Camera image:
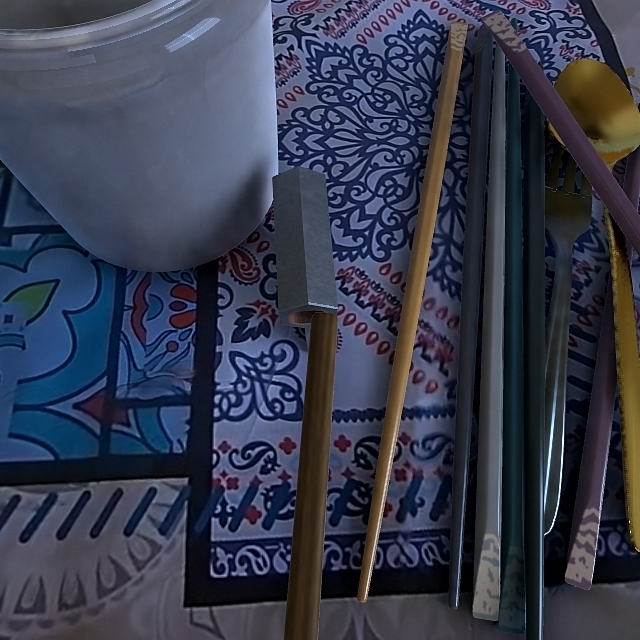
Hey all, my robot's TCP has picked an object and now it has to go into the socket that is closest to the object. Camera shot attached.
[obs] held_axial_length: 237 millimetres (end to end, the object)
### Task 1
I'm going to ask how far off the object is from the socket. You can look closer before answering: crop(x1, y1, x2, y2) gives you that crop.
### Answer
crop(240, 280, 400, 440)
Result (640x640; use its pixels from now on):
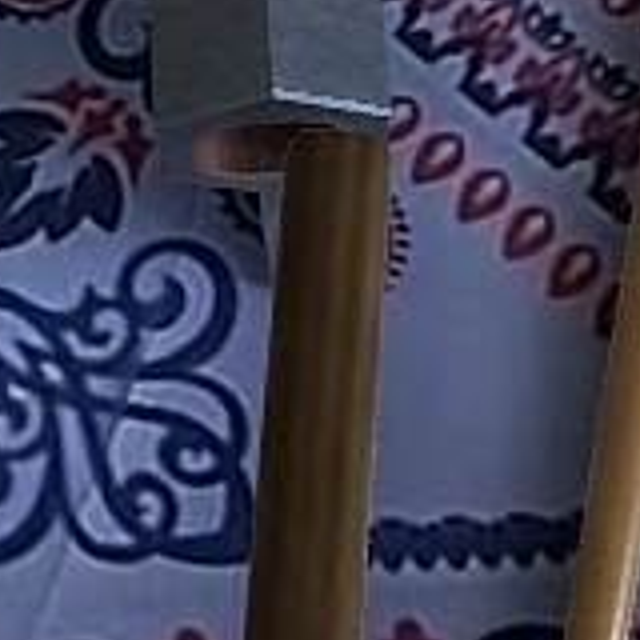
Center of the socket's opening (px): (273, 148)
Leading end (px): (339, 147)
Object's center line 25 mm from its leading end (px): (312, 512)
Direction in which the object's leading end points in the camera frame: [0.07, -0.90, 0.43]
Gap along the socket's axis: 3.4 mm
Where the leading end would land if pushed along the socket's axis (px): (335, 100)
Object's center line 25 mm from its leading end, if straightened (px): (370, 520)

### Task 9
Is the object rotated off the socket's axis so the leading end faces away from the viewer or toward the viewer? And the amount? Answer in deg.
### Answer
Away, 5°

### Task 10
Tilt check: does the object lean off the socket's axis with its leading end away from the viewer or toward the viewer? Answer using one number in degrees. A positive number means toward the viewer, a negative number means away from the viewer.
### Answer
-5

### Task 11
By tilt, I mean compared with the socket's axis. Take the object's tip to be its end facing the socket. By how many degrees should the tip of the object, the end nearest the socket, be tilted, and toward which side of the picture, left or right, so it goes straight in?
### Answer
8° to the left

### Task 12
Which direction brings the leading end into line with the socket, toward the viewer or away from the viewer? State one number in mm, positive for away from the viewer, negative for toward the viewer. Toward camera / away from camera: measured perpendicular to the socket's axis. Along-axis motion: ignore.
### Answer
8.0

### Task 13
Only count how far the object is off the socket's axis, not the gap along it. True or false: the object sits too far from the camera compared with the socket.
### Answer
False
